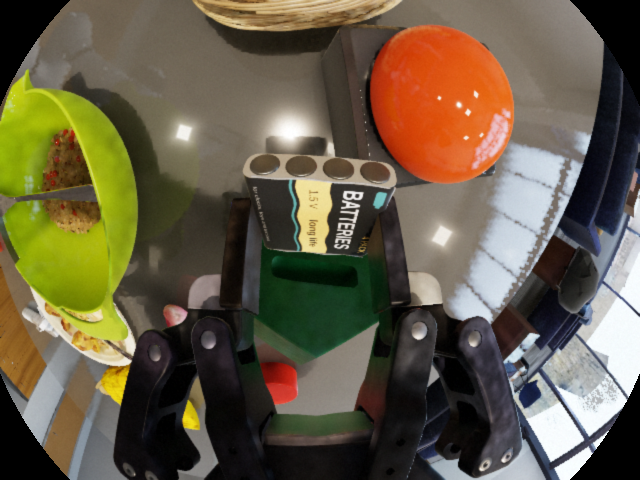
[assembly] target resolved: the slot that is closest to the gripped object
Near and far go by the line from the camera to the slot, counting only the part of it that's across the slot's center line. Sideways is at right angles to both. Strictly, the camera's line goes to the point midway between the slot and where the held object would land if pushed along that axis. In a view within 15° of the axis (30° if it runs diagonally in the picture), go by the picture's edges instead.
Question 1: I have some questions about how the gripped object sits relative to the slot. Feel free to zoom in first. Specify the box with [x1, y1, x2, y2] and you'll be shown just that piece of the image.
[190, 80, 420, 310]
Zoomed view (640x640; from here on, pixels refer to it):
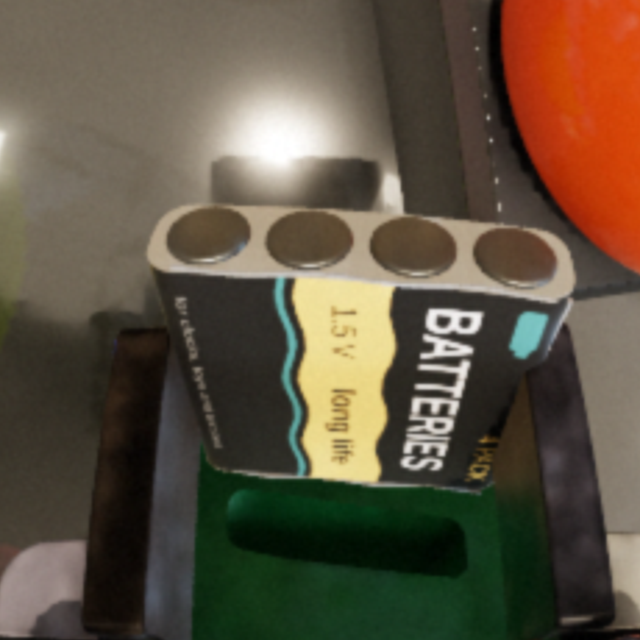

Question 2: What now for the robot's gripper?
Swing the gripped object's back end 11° right and 10° farther from the camera, pivoting on its leading end. Twist it 4° counterclockwise, as seen from its back end. Shift the gripped object 6 mm right and 3 mm farther from the camera. Then slide it straight in.

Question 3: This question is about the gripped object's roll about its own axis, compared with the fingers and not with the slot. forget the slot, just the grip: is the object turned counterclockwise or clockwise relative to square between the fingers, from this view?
clockwise

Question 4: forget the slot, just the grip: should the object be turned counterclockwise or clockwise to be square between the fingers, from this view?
counterclockwise
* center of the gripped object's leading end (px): (351, 453)
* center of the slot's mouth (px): (351, 534)
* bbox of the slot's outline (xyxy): [223, 486, 469, 579]
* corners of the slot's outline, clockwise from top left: (230, 486), (463, 519), (469, 579), (223, 550)
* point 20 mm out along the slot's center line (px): (384, 478)
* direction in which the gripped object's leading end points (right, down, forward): [-0.04, 0.52, 0.85]

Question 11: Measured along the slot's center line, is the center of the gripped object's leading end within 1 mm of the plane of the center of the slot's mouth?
no
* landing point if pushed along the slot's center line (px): (314, 530)
